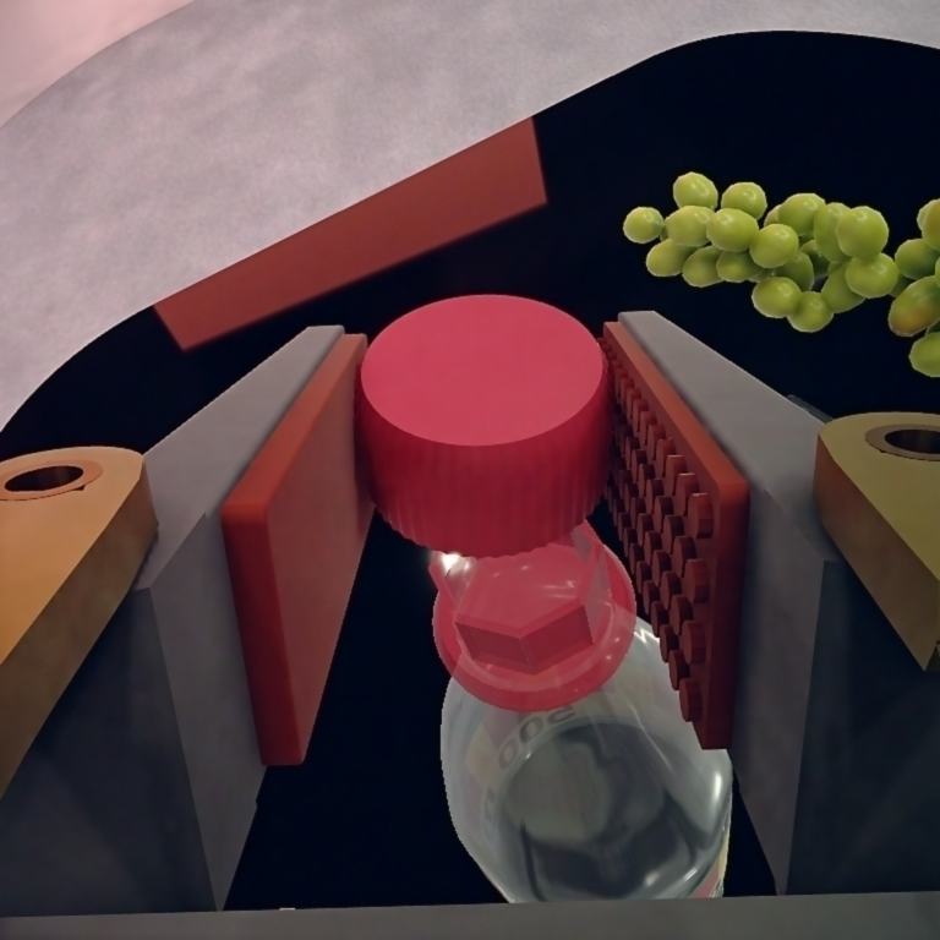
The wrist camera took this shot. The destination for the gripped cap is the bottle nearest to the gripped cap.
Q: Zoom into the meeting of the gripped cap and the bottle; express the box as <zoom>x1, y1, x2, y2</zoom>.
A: <zoom>290, 250, 740, 700</zoom>
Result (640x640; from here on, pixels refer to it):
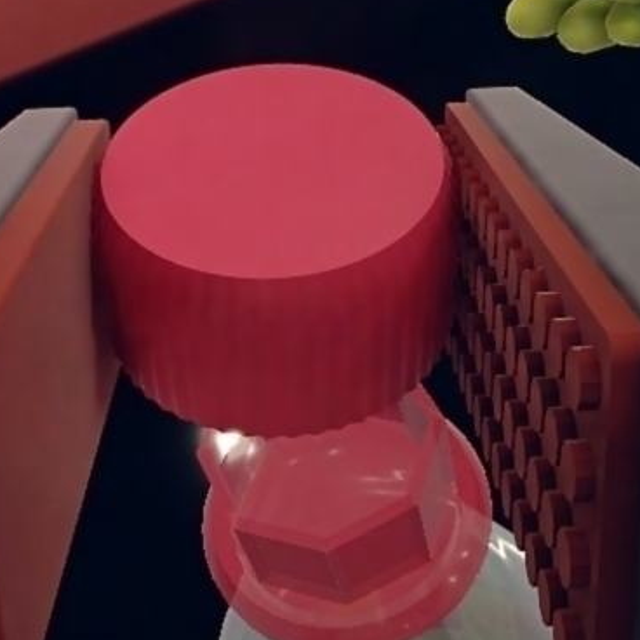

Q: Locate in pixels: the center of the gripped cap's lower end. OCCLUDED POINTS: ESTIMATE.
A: (279, 304)

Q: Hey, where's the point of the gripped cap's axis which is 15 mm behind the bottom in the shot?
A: (271, 170)

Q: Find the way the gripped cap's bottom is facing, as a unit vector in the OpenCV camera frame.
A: [0.05, 0.70, 0.71]

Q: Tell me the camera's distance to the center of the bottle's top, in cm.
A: 12.1 cm

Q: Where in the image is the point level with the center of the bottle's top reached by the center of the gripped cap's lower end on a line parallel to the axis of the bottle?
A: (317, 417)

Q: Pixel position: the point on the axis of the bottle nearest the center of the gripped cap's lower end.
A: (280, 325)

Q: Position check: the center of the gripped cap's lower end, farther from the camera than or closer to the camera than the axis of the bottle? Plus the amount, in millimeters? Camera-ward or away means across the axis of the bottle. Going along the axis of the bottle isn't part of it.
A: Farther, 2.3 mm

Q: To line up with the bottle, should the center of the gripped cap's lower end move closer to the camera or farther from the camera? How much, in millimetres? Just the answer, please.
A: Closer, 2.3 mm

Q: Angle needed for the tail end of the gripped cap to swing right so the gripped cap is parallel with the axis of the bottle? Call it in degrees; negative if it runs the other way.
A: -11

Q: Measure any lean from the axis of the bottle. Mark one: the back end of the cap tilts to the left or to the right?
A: right

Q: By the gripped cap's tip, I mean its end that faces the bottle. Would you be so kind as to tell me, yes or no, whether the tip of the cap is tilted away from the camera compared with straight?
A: No

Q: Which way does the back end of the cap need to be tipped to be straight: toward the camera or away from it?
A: The back end needs to be tipped toward the camera.
